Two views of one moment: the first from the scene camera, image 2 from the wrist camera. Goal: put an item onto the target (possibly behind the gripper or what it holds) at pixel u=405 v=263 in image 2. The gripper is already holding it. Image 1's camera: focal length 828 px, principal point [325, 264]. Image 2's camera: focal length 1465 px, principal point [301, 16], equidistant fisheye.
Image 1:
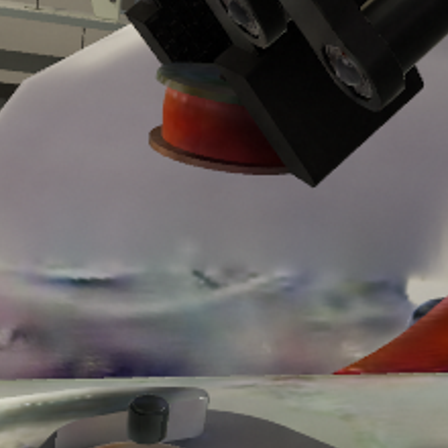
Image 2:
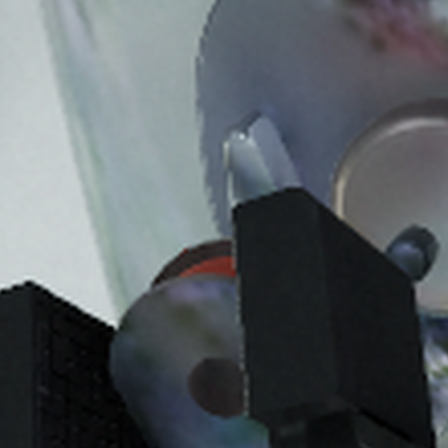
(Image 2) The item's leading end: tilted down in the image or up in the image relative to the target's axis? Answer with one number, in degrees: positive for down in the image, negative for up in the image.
-1
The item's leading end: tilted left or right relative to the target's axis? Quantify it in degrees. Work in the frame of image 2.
Left, 4°
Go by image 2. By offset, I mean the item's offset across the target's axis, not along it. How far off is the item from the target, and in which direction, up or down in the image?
7 mm up
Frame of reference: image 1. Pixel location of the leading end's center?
[231, 150]
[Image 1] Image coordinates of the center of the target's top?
[149, 402]
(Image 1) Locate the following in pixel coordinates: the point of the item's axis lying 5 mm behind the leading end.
[236, 112]
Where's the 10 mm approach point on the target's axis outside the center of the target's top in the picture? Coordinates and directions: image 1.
[156, 335]
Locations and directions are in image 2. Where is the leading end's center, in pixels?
[252, 340]
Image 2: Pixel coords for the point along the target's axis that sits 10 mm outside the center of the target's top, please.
[380, 301]
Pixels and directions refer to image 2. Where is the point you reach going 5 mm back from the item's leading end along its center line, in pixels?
[237, 367]
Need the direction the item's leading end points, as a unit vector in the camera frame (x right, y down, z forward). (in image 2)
[0.25, -0.28, 0.93]
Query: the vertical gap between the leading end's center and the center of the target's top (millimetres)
35 mm
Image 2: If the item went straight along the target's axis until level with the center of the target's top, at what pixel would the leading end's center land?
[362, 201]
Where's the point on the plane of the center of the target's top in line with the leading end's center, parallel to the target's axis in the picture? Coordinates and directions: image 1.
[201, 388]
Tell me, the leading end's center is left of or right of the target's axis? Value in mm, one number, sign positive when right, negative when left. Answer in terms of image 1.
+7
